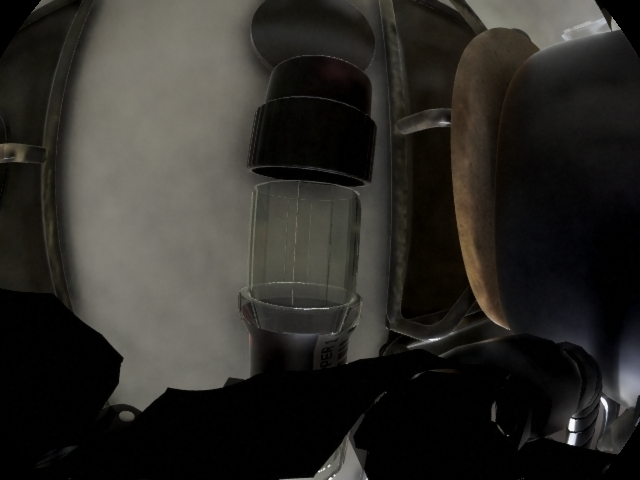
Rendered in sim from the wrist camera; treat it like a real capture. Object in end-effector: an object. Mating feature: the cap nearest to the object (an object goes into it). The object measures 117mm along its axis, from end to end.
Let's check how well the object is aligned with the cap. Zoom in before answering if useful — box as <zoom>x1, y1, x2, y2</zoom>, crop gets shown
<zoom>130, 90, 470, 430</zoom>
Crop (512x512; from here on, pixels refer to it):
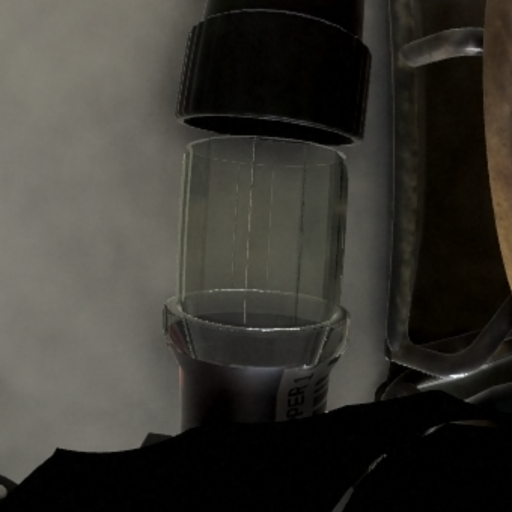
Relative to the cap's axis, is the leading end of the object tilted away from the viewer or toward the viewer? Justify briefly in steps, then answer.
If it were straight, the object would be seen about 87° from end-on
It's seen about 80° from end-on
Its rear end leans 87 - 80 = 7° toward the viewer, so its leading end points away from the viewer
Final answer: Away
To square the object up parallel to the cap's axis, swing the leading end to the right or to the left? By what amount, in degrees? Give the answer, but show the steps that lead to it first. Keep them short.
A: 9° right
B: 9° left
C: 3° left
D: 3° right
Leading end at (266,153)
50 mm back along its center line: (254,366)
If it were straight, that would be at (243,355)
The difference has a component of 11.7 px to the right
At about 4.08 px/mm, that's 11.7 / 4.08 = 2.9 mm
Its rear end leans asin(2.9 / 50) = 3° that way, so its leading end points to the left
Final answer: D
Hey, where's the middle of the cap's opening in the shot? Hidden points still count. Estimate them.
(268,131)
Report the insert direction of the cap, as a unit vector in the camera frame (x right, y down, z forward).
[0.12, -0.98, -0.12]
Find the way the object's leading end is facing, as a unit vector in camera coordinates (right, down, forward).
[0.06, -1.00, -0.01]
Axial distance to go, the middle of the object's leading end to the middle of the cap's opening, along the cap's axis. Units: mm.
5.0 mm
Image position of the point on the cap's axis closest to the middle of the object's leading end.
(265,153)
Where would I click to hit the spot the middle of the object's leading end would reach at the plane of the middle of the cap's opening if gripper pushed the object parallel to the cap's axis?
(268,131)
